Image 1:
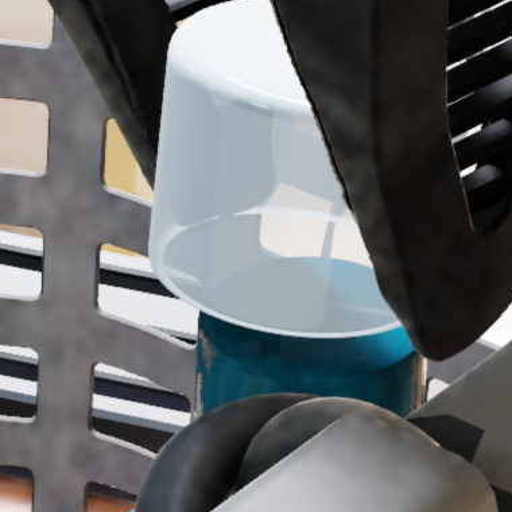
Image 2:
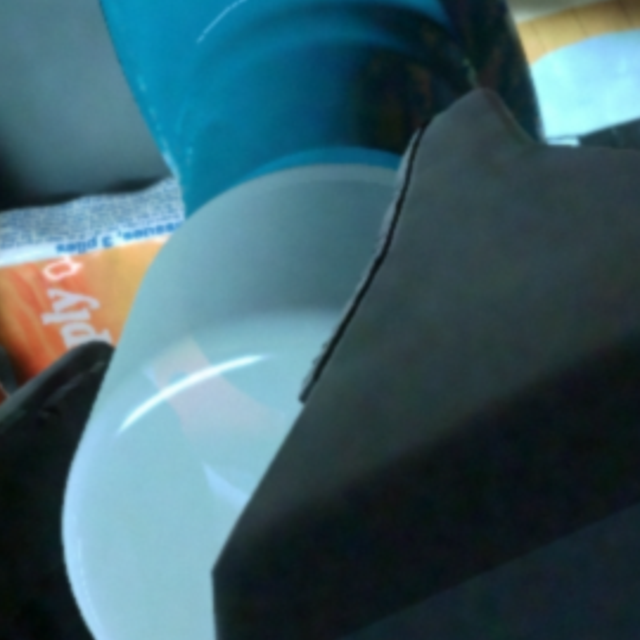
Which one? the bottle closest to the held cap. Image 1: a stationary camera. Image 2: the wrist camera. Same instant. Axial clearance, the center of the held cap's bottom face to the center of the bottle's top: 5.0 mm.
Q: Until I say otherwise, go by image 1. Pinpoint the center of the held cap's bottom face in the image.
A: (294, 271)
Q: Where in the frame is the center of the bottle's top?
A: (313, 308)
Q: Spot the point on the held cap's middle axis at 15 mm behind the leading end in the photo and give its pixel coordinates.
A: (310, 149)
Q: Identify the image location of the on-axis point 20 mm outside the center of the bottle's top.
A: (319, 153)
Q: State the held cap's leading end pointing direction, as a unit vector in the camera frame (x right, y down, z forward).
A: [-0.13, 0.89, 0.43]
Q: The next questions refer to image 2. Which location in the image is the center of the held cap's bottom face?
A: (341, 357)
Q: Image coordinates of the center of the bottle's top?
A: (341, 297)
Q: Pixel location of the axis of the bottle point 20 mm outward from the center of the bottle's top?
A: (350, 456)
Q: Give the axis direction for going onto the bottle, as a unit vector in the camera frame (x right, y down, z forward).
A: [0.05, -0.46, 0.89]
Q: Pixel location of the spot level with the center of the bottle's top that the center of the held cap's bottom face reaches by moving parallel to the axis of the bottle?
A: (339, 321)
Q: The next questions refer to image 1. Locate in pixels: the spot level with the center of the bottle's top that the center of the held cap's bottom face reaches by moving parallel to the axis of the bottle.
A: (293, 309)
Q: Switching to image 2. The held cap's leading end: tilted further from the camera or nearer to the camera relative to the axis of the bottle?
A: Further
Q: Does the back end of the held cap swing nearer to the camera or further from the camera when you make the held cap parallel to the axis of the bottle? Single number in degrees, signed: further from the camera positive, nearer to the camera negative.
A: 6
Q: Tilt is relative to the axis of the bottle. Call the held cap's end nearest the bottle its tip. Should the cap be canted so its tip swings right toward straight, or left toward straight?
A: Left
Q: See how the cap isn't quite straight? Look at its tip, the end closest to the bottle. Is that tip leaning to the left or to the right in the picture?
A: Right
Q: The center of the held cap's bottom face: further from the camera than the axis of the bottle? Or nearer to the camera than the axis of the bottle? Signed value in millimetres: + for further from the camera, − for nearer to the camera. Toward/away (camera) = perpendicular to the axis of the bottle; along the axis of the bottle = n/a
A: 2.3
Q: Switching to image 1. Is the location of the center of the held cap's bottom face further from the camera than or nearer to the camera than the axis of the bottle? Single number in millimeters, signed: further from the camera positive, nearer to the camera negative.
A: -0.4
